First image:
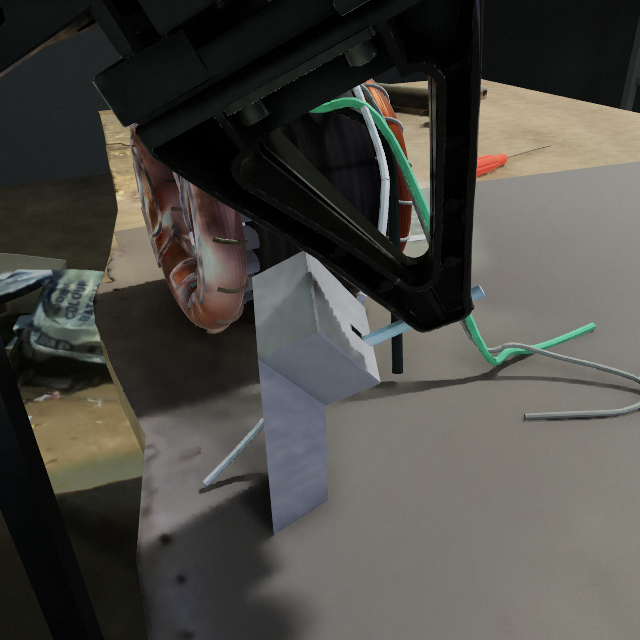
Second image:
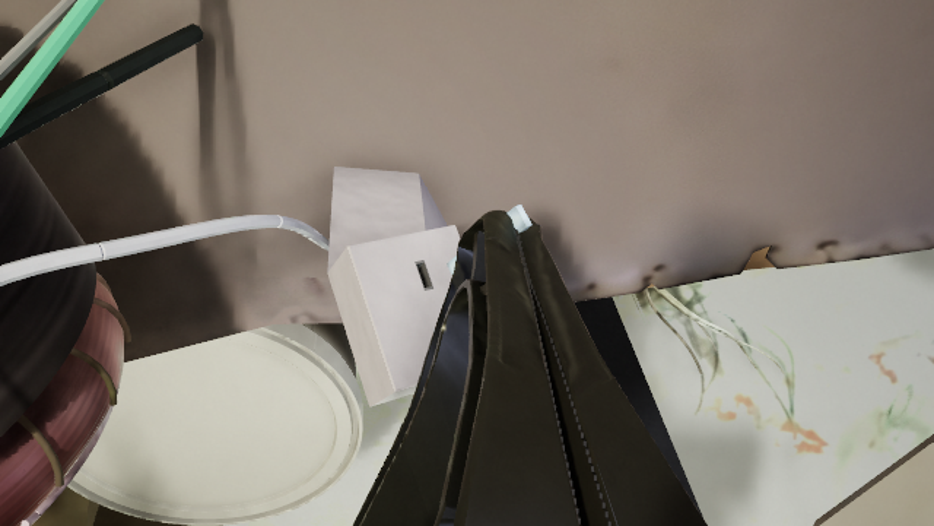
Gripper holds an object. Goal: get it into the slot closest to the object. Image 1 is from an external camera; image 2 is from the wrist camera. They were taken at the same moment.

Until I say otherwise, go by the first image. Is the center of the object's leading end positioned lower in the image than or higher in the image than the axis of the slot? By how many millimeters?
3.3 mm lower
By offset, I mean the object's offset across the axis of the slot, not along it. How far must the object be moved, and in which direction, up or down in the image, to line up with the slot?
3.3 mm up
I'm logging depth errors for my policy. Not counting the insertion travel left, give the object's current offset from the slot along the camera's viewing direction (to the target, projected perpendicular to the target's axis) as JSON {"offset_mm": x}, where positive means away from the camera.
{"offset_mm": -4.4}
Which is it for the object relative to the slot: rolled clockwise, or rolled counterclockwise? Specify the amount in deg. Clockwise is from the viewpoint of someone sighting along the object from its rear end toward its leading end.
7 deg counterclockwise
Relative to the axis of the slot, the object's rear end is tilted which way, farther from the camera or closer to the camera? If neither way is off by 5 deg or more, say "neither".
neither
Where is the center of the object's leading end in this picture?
(366, 341)
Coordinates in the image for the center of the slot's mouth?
(356, 332)
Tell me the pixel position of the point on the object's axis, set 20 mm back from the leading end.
(438, 310)
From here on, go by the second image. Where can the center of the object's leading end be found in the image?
(453, 273)
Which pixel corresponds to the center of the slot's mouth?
(424, 275)
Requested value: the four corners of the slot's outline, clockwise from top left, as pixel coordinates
(416, 264), (424, 262), (432, 286), (424, 288)
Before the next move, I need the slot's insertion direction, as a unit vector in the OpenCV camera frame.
[-0.40, 0.34, 0.85]
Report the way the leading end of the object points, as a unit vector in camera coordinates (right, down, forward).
[-0.40, 0.33, 0.85]
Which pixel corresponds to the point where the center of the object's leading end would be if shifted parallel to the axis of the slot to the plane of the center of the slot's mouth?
(448, 277)
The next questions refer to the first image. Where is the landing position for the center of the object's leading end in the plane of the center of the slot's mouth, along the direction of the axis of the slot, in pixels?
(356, 345)
